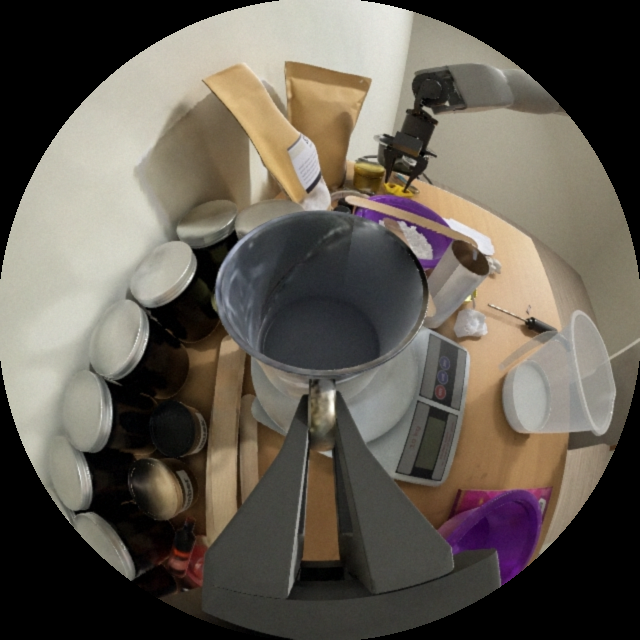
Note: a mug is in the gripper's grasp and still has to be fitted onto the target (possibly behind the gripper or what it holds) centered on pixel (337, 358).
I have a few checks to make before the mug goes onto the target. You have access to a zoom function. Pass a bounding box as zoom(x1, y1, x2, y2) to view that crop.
zoom(170, 140, 480, 450)
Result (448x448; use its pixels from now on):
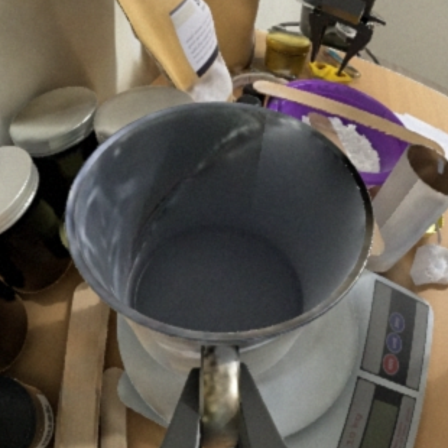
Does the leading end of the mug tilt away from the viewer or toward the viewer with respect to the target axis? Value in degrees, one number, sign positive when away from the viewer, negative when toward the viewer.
-2
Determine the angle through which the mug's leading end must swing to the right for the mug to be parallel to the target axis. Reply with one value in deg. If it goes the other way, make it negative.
-2
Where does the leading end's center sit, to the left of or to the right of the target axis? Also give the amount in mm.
16.6 mm left
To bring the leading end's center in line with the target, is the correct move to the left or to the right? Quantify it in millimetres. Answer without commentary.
16.6 mm right
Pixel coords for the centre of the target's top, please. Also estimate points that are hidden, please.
(242, 316)
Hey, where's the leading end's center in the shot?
(217, 298)
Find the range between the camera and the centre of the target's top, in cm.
19.9 cm
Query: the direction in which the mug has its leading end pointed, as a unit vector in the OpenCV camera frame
[-0.01, 0.51, 0.86]
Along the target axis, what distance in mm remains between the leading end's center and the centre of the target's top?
Unclear from this far: about 17 to 37 mm. A closer look would settle it.
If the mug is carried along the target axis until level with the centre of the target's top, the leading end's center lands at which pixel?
(215, 315)
